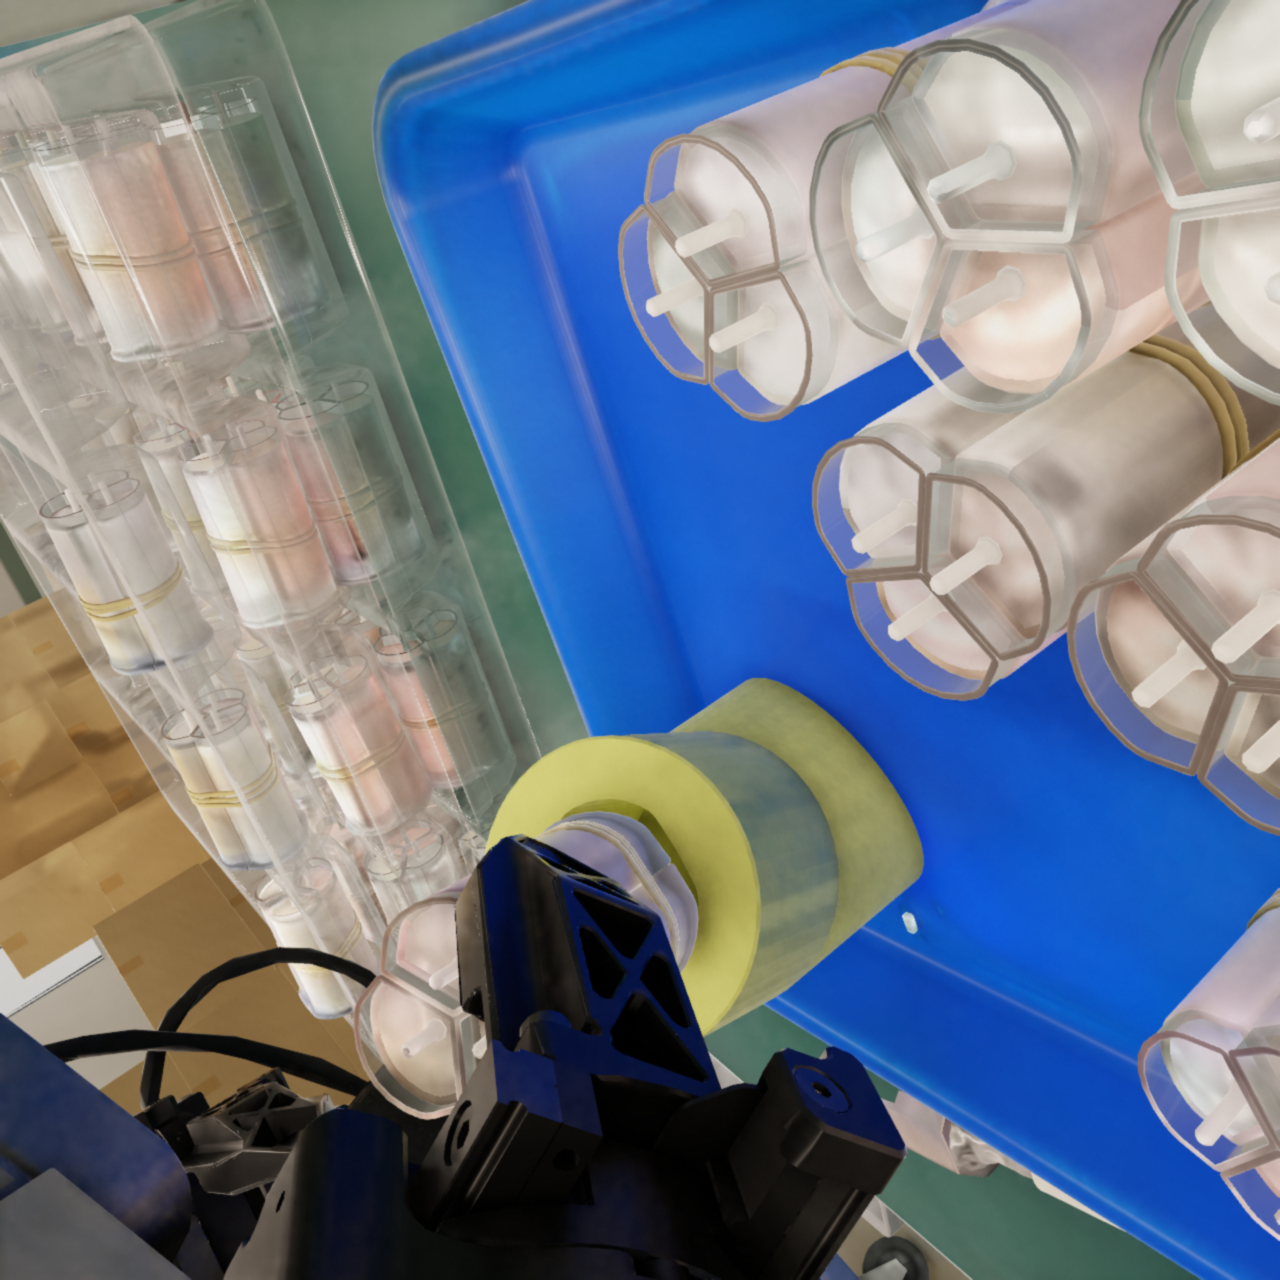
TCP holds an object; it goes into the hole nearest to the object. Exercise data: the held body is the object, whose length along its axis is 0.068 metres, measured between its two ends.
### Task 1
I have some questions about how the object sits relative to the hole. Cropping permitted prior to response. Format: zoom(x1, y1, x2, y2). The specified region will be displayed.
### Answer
zoom(40, 560, 760, 1280)
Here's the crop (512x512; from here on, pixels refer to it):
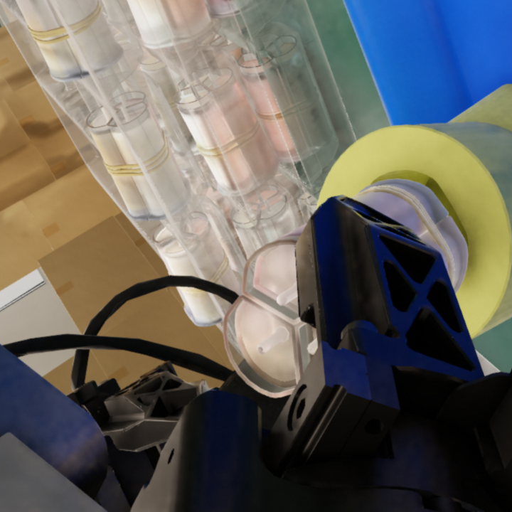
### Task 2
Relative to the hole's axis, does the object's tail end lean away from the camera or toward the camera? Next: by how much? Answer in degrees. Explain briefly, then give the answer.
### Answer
Leading end at (400, 248)
50 mm back along its center line: (323, 305)
If it were straight, that would be at (288, 281)
The difference has a component of 24.8 px toward the camera
At about 3.62 px/mm, that's 24.8 / 3.62 = 6.9 mm
Its tail end leans asin(6.9 / 50) = 8° that way, so its leading end points away from the camera
=> 8° toward
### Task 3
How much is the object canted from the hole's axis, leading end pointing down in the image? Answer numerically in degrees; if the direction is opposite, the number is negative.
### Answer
-8
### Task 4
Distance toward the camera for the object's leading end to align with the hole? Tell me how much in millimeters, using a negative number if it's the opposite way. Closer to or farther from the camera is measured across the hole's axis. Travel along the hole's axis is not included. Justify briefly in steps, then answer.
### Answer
Leading end at (400, 248), hole at (406, 239)
Gap along the axis ≈ 10.0 mm
Pushed straight in, it lands at (418, 243)
Its miss has a component of 10.6 px toward the camera
Scale that way ≈ 3.02 px/mm
Offset = 10.6 / 3.02 = 3.5 mm
=> -3.5
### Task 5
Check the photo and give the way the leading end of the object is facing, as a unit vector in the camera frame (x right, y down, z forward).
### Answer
[0.31, -0.04, 0.95]
